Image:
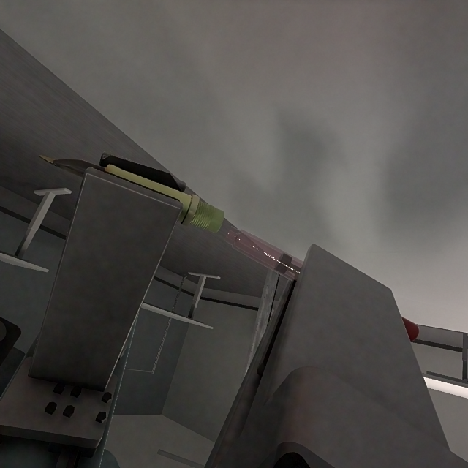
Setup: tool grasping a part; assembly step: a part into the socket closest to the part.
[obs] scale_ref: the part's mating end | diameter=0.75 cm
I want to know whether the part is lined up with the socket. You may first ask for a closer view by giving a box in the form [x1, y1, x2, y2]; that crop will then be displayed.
[190, 180, 300, 290]
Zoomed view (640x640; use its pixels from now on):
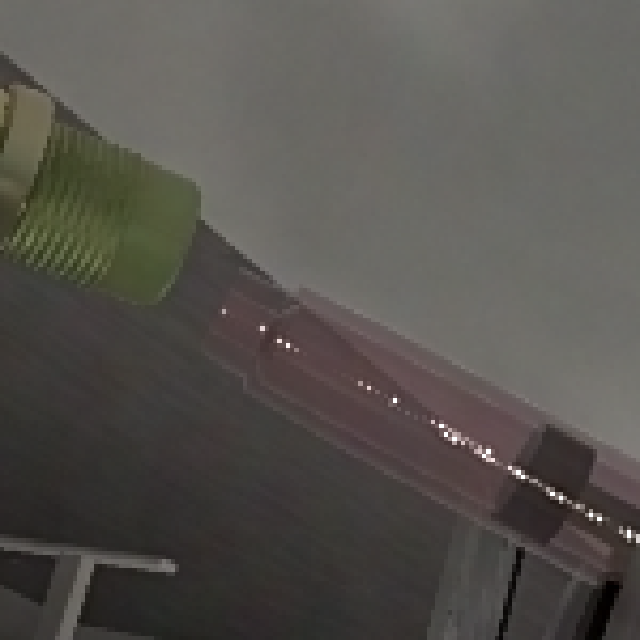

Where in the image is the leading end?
(220, 310)

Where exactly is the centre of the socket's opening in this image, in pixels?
(174, 245)

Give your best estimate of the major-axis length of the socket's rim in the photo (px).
116

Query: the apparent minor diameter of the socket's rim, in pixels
27

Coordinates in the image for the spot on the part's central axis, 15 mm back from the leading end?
(446, 431)

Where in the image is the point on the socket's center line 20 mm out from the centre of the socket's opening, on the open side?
(455, 355)

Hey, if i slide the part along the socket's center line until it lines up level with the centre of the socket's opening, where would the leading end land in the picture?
(182, 295)

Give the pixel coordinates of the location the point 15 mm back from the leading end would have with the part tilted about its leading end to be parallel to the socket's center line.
(443, 395)

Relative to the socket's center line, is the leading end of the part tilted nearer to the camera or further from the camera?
further

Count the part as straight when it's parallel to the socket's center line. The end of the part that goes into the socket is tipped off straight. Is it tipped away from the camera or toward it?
away

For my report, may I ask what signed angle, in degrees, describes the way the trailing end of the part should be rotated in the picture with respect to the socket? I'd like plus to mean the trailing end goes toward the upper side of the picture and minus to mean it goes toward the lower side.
+7°

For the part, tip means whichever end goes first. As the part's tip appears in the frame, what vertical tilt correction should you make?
Tip tilted down

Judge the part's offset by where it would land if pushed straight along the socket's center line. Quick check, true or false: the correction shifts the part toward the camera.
False

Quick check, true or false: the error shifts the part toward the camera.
True
